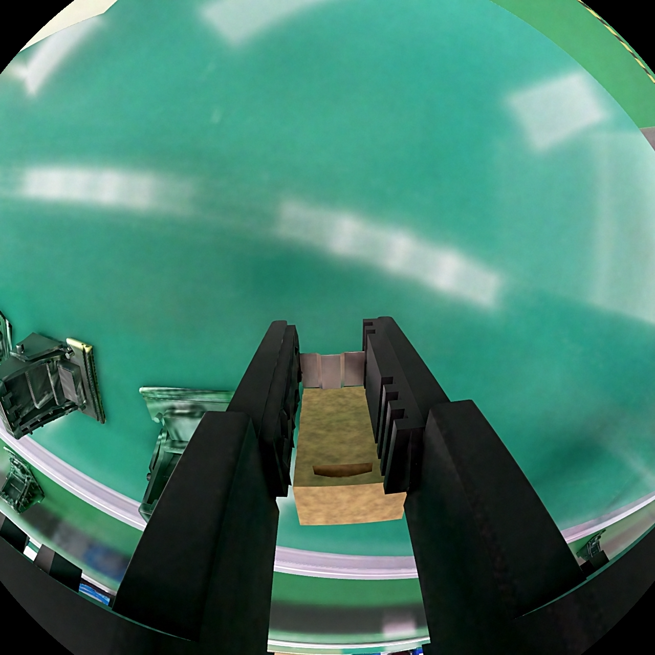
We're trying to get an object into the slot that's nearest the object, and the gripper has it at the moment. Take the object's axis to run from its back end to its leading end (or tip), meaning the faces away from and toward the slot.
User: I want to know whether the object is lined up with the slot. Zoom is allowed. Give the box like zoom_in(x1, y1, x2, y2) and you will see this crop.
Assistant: zoom_in(230, 290, 420, 480)
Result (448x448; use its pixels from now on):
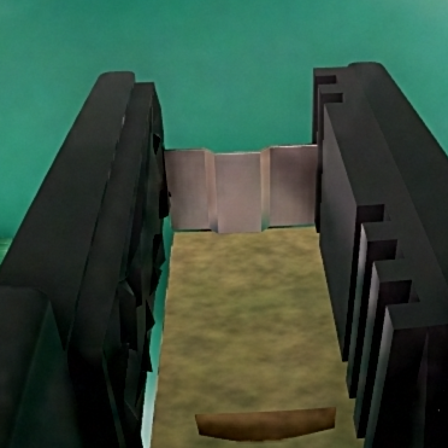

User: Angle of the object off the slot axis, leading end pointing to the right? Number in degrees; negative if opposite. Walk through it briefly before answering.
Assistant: Leading end at (246, 224)
10 mm back along its center line: (244, 146)
If it were straight, that would be at (243, 140)
The difference has a component of 0.7 px to the right
At about 9.84 px/mm, that's 0.7 / 9.84 = 0.1 mm
Its back end leans asin(0.1 / 10) = 1° that way, so its leading end points to the left
Answer: -1

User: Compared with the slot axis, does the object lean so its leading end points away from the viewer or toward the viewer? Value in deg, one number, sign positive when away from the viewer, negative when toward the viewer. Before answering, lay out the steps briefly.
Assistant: If it were straight, the object would be seen about 59° from end-on
It's seen about 51° from end-on
Its back end leans 59 - 51 = 8° toward the viewer, so its leading end points away from the viewer
Answer: +8

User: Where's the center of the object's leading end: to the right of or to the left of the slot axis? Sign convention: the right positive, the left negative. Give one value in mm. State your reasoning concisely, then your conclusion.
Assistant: Leading end at (246, 224), slot at (266, 426)
Gap along the axis ≈ 33.1 mm
Pushed straight in, it lands at (252, 427)
Its miss has a component of 14.2 px to the left
Scale that way ≈ 7.38 px/mm
Offset = 14.2 / 7.38 = 1.9 mm
Answer: -1.9
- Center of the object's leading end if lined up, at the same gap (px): (264, 222)
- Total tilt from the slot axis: 8 deg
